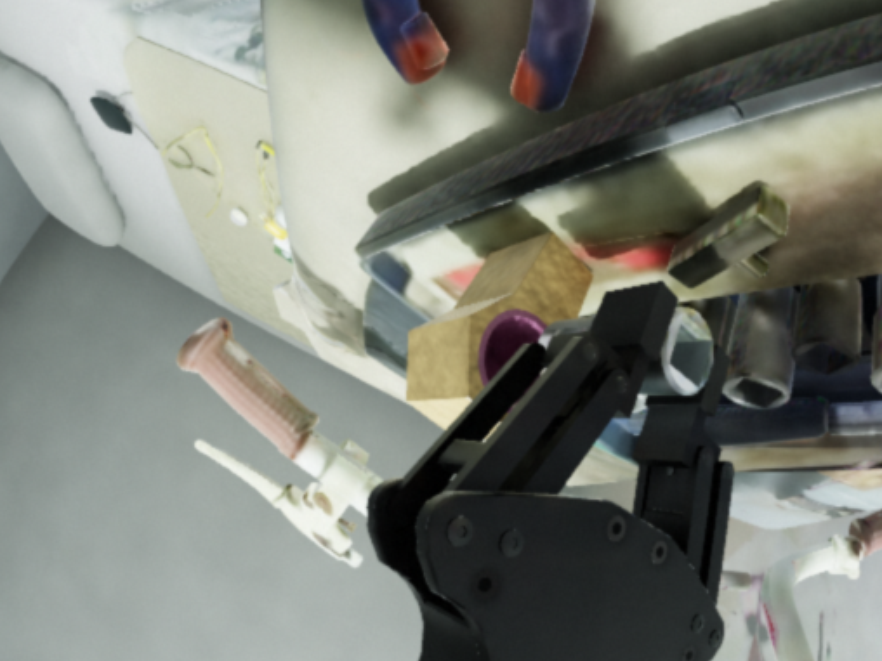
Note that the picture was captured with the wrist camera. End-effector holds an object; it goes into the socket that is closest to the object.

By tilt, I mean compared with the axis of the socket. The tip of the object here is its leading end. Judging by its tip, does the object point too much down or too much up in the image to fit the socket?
up

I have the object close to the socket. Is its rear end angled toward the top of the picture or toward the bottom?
Bottom

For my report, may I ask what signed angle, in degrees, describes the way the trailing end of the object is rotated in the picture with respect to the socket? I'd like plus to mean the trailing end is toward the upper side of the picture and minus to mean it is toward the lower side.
-4°

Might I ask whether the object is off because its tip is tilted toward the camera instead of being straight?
No

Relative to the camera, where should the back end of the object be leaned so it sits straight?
Away from the camera

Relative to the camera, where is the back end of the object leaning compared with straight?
Toward the camera

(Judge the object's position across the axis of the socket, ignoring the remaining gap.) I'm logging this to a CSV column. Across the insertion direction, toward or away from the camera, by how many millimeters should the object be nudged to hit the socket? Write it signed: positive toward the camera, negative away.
9
